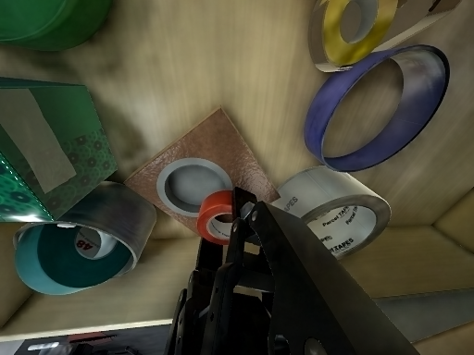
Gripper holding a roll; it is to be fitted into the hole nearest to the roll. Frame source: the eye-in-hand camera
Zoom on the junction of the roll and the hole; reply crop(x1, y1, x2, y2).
crop(130, 110, 300, 280)
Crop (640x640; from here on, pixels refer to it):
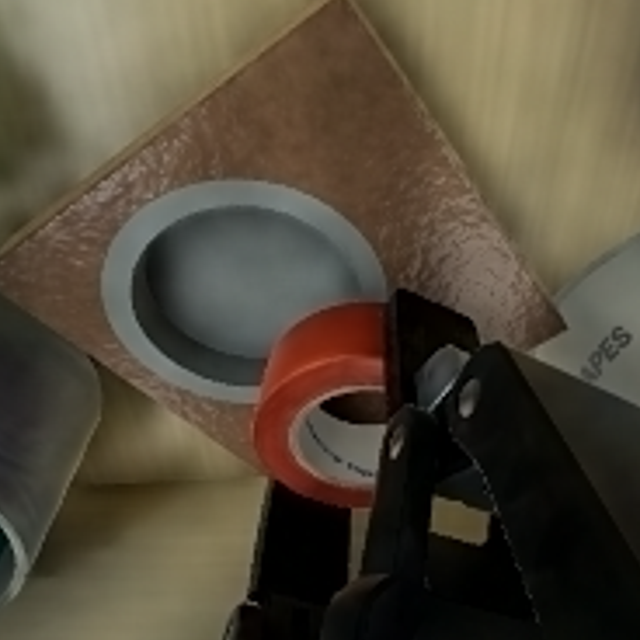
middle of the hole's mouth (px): (251, 306)
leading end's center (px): (369, 382)
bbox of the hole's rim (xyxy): [130, 206, 362, 387]
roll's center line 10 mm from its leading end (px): (368, 411)
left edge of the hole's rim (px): (131, 302)
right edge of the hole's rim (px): (363, 309)
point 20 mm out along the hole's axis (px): (239, 363)
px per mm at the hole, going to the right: 4.2
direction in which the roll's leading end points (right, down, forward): [-0.03, -0.53, 0.85]
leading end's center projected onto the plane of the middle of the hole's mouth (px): (368, 369)
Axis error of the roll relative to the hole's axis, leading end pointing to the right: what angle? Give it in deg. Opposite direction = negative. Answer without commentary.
+4
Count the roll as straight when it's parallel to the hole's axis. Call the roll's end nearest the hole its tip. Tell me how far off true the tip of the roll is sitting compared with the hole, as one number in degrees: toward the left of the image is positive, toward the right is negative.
-4°
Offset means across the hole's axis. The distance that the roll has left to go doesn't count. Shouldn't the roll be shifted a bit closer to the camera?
Yes
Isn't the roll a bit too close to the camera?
No
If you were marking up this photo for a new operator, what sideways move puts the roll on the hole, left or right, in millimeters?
Left, 30.3 mm
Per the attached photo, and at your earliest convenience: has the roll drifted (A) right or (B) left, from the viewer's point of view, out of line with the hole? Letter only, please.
A
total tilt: 4 degrees
